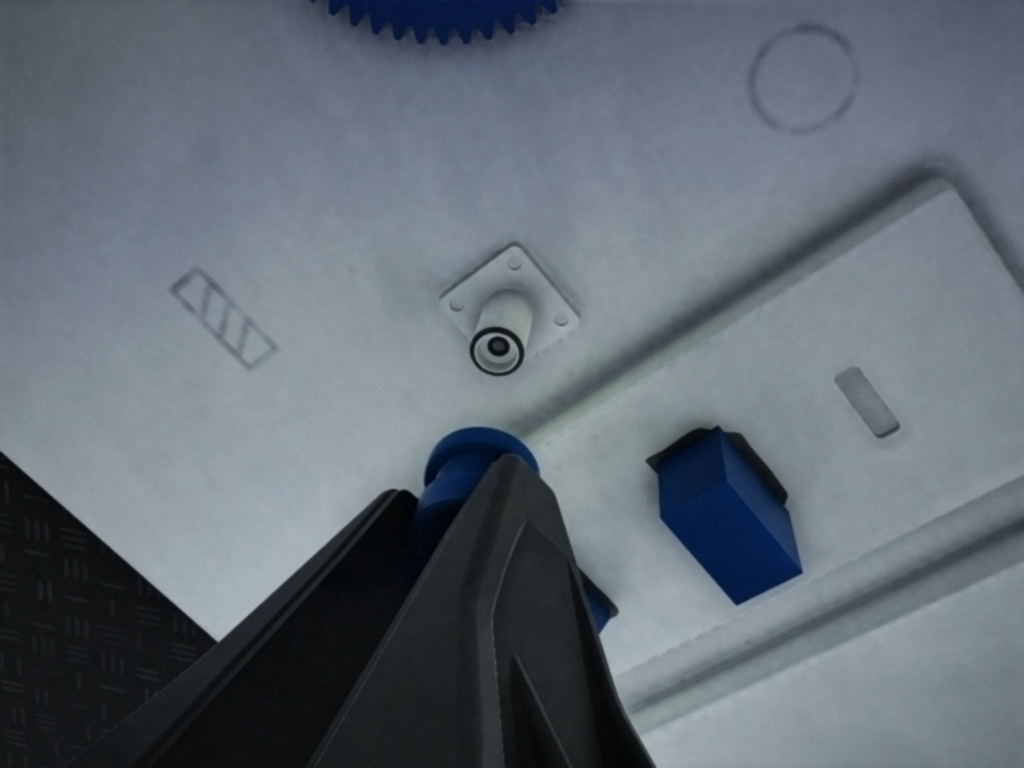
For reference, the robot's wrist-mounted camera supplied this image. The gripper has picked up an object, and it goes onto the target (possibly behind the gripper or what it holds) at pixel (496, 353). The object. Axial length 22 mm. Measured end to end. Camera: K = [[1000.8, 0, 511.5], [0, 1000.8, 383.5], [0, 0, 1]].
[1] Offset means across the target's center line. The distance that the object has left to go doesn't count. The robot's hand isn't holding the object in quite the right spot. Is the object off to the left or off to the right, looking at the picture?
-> It's off to the right.

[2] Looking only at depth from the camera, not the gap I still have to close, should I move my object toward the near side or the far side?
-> Toward the near side.
